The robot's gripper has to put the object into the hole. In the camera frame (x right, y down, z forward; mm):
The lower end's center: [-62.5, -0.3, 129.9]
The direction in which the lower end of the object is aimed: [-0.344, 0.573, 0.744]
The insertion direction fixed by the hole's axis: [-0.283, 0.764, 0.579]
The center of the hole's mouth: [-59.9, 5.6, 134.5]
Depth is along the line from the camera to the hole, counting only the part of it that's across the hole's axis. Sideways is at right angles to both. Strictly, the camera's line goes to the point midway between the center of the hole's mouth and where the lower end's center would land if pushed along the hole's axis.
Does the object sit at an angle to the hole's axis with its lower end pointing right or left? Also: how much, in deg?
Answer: Right, 0.6 deg

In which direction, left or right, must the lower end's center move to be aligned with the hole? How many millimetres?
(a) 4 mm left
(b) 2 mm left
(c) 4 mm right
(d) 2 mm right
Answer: c

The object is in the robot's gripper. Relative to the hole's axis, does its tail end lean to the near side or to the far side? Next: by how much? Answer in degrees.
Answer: Near side, 14.9 deg
